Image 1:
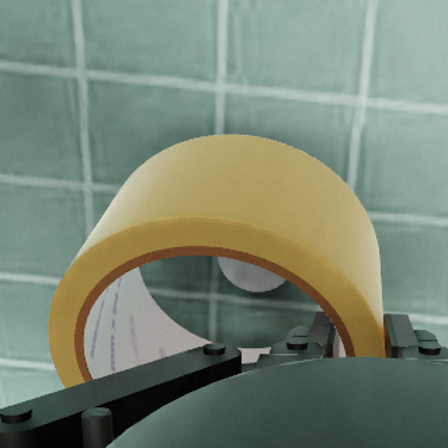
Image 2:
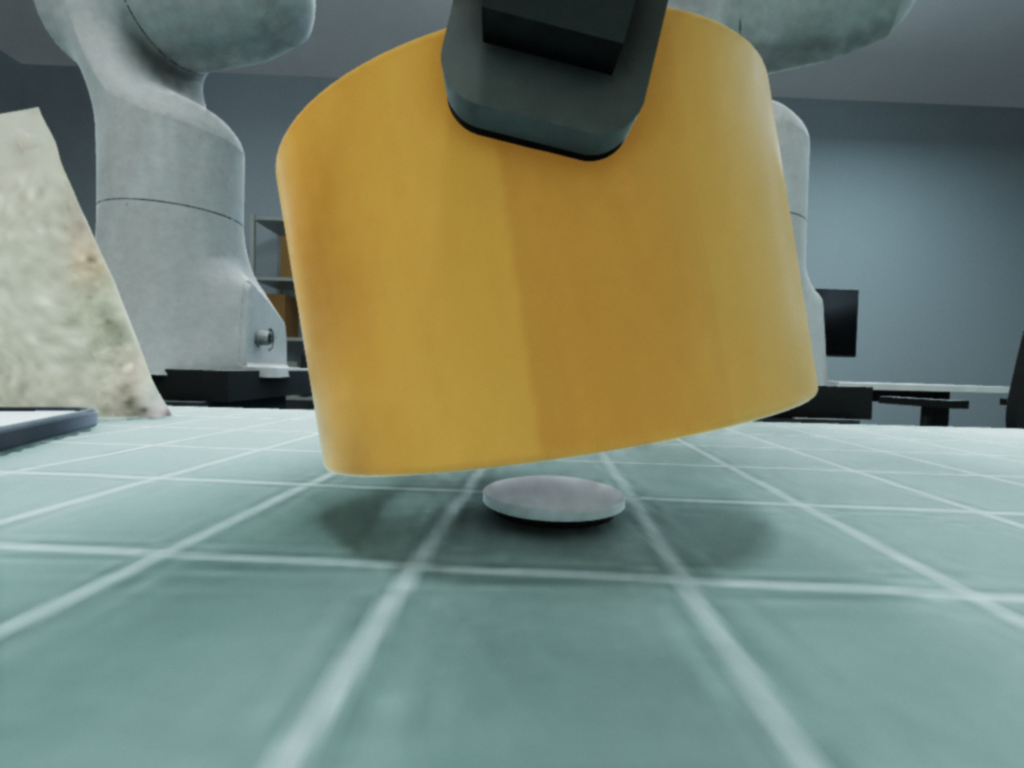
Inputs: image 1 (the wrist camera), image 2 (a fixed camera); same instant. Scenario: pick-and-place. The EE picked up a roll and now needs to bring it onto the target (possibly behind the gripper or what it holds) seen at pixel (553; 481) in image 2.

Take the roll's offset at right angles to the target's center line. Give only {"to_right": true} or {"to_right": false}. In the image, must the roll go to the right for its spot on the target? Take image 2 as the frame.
{"to_right": false}
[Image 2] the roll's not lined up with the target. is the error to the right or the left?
to the right
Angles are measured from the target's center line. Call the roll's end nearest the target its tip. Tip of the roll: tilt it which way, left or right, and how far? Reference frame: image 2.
11° to the left
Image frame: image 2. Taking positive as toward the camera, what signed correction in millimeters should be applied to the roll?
+4 mm
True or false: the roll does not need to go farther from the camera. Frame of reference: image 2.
True
